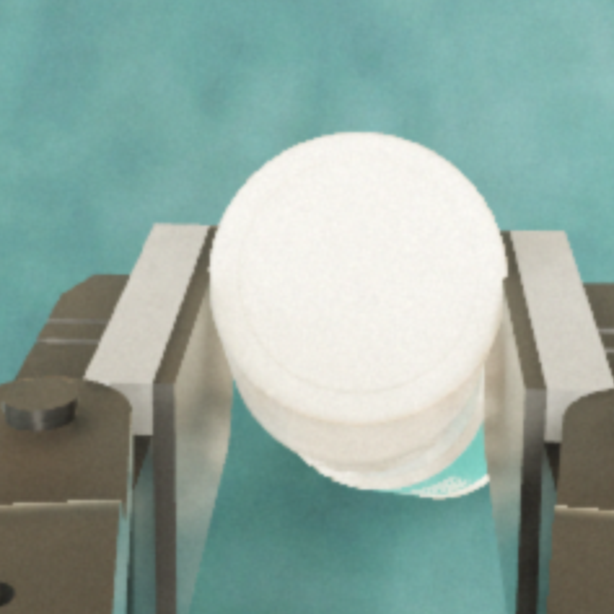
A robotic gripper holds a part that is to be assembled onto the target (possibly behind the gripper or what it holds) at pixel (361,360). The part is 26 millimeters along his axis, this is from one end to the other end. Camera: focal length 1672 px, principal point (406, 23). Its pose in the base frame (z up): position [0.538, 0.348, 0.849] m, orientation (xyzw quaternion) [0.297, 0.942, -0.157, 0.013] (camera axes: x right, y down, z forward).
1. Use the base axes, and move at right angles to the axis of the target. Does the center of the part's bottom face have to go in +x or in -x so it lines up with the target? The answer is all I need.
+x

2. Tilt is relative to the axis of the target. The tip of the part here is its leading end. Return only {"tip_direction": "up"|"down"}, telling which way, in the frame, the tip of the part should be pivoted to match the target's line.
{"tip_direction": "up"}

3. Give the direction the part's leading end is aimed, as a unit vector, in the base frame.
[0.18, -0.01, -0.98]

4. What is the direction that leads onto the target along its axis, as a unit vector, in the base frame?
[0.00, 0.00, -1.00]

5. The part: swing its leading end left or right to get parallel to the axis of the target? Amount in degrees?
right, 9 deg

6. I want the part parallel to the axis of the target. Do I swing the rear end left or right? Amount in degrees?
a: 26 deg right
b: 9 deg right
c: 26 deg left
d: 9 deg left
d

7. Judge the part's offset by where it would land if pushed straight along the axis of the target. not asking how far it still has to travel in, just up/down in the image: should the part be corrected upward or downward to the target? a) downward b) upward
a

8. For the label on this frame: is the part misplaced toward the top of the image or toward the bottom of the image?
Top
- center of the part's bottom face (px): (356, 335)
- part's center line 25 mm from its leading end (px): (358, 274)
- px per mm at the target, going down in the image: 10.1
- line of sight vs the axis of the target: 10 deg
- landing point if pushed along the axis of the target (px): (363, 341)
